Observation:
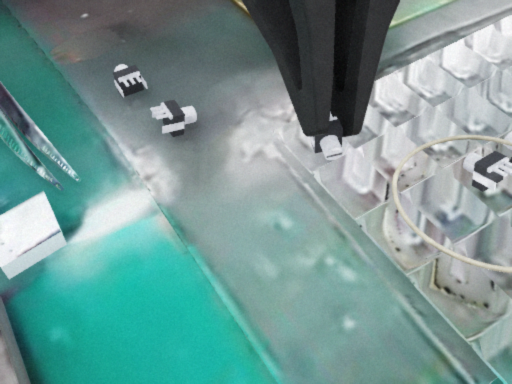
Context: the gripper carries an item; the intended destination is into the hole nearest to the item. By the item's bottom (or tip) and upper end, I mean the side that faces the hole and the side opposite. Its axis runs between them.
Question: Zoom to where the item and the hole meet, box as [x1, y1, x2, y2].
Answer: [270, 90, 440, 260]
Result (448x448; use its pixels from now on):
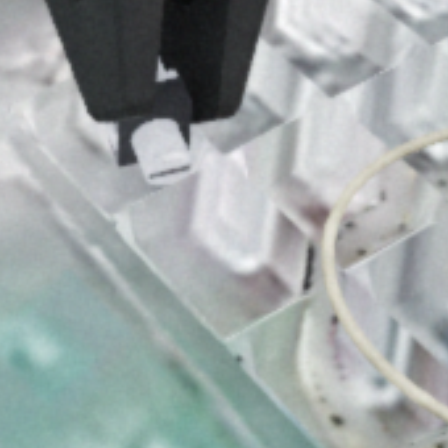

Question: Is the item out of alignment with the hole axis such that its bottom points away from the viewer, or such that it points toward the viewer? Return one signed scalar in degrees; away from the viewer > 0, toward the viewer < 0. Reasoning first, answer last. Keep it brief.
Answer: Bottom at (148,146)
10 mm back along its center line: (150,95)
If it were straight, that would be at (154,89)
The difference has a component of 5.5 px toward the viewer
At about 5.4 px/mm, that's 5.5 / 5.4 = 1.0 mm
Its upper end leans asin(1.0 / 10) = 6° that way, so its bottom points away from the viewer
So: 6

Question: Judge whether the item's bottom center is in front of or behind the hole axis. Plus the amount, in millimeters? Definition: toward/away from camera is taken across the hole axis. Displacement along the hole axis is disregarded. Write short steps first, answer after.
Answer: Bottom at (148,146), hole at (114,133)
Gap along the axis ≈ 1.6 mm
Pushed straight in, it lands at (147,154)
Its miss has a component of 18.6 px toward the viewer
Scale that way ≈ 5.28 px/mm
Offset = 18.6 / 5.28 = 3.5 mm
So: In front, 3.5 mm

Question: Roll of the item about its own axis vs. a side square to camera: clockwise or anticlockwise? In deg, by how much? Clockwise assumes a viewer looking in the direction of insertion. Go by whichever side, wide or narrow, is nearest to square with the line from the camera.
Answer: Anticlockwise, 19 degrees
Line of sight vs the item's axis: 40 degrees
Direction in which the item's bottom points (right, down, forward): [0.08, 0.57, 0.82]
